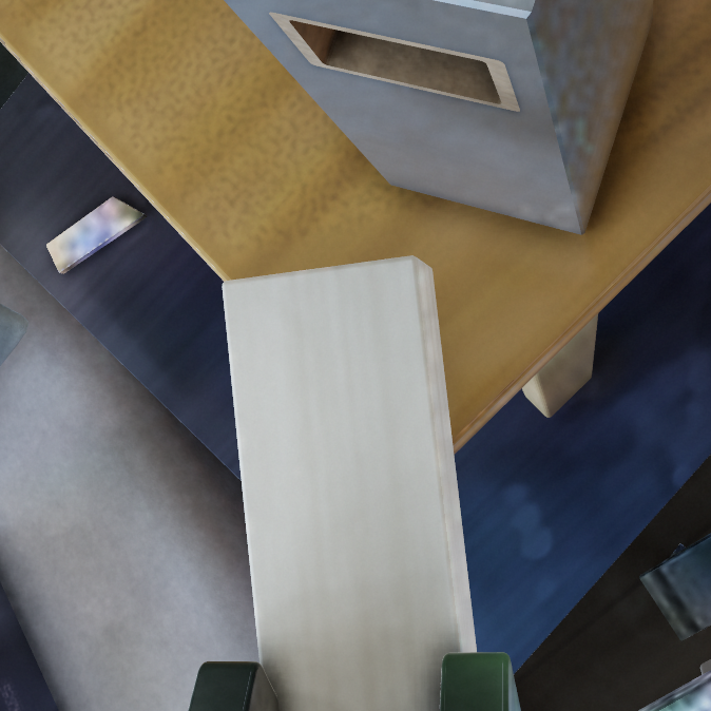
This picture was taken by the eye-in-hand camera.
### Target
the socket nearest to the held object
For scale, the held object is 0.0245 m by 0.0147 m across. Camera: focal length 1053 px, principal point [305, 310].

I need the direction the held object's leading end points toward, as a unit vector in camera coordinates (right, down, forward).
[-0.11, -0.99, 0.08]
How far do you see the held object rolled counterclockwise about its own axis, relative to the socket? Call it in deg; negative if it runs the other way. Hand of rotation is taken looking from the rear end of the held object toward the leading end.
-4
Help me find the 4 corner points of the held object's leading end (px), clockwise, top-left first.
[219, 280], [416, 254], [432, 265], [255, 289]
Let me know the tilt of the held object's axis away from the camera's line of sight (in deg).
84°
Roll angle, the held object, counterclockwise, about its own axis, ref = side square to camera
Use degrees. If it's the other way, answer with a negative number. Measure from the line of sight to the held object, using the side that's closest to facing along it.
12
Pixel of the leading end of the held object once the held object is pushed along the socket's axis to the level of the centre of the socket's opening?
[396, 68]
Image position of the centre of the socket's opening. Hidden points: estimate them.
[397, 63]
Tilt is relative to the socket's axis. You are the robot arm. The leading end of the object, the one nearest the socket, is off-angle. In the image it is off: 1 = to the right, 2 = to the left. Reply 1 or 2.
2
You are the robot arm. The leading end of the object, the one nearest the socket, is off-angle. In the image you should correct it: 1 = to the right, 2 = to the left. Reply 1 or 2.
1
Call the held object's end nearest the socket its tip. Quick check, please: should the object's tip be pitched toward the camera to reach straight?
Yes
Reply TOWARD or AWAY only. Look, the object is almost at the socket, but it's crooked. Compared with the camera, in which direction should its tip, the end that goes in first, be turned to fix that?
TOWARD
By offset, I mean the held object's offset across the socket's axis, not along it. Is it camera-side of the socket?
No.
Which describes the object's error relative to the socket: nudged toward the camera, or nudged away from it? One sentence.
It's nudged away from the camera.
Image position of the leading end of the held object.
[329, 273]
